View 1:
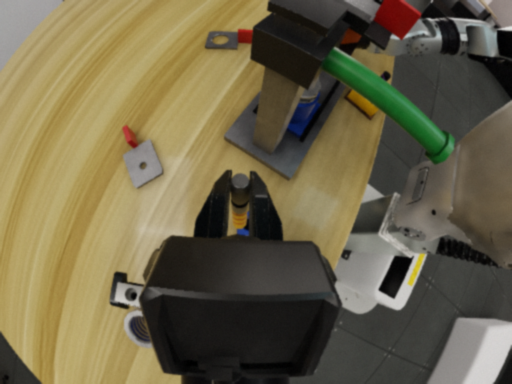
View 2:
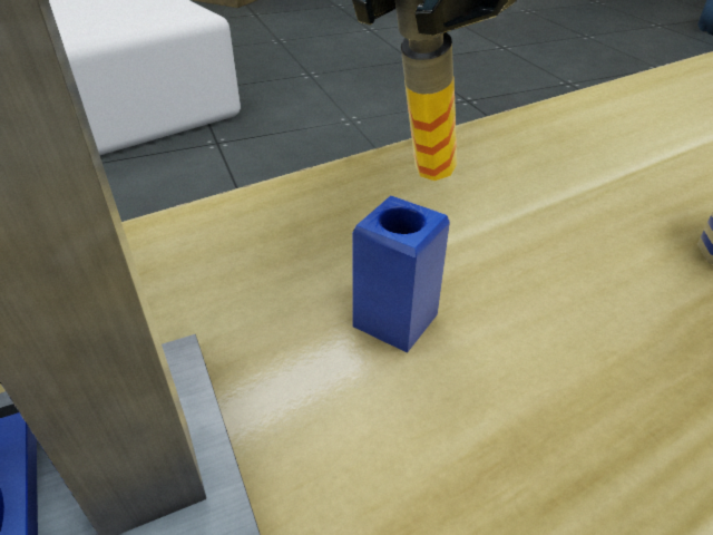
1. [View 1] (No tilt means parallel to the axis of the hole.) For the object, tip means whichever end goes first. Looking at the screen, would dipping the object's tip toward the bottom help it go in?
No
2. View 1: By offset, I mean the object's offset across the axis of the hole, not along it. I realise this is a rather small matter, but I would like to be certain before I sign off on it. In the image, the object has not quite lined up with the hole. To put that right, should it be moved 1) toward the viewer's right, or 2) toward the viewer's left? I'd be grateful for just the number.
1
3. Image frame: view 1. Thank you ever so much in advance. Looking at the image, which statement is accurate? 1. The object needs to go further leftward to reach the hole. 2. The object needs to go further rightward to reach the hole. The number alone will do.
2
